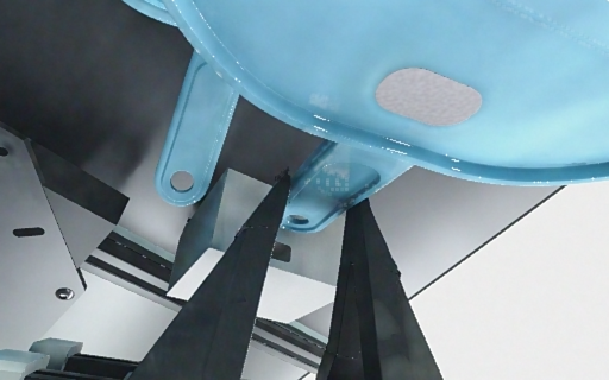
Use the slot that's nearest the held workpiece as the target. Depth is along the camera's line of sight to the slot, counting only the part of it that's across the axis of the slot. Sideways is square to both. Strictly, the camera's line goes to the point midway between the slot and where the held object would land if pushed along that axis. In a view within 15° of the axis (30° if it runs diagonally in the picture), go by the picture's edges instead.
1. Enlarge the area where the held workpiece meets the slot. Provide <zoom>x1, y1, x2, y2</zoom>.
<zoom>200, 60, 460, 320</zoom>
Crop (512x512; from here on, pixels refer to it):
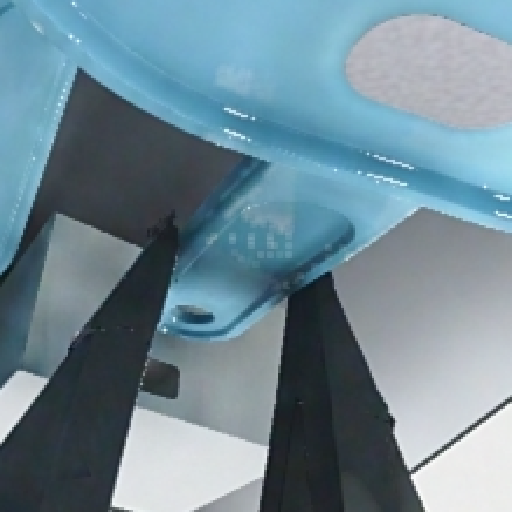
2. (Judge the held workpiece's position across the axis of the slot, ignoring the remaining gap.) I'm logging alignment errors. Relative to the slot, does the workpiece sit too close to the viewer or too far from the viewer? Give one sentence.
It sits too far from the viewer.
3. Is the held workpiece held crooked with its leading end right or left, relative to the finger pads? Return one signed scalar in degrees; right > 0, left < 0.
-2
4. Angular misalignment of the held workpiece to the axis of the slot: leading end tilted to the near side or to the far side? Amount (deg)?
18° to the far side
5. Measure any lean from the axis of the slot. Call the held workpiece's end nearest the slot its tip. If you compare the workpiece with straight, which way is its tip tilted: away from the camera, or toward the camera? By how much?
Away from the camera, 18 degrees
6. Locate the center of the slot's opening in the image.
(126,367)
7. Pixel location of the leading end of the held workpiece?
(174,325)
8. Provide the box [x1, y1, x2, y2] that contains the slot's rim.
[65, 329, 180, 403]
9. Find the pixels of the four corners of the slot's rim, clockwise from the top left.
(72,329), (180,367), (178,403), (65,366)
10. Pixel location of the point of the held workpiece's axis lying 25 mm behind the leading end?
(209,293)
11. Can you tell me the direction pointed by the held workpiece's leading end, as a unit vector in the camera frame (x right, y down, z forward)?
[-0.35, 0.37, 0.86]
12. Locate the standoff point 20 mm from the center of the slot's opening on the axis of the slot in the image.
(169,330)
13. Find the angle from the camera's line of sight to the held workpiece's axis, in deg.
24
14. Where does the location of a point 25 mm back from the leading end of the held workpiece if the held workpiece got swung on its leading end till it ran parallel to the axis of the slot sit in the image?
(230,276)
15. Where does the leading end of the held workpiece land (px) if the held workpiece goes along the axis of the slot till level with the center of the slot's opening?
(170,329)
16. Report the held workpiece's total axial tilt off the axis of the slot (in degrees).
18
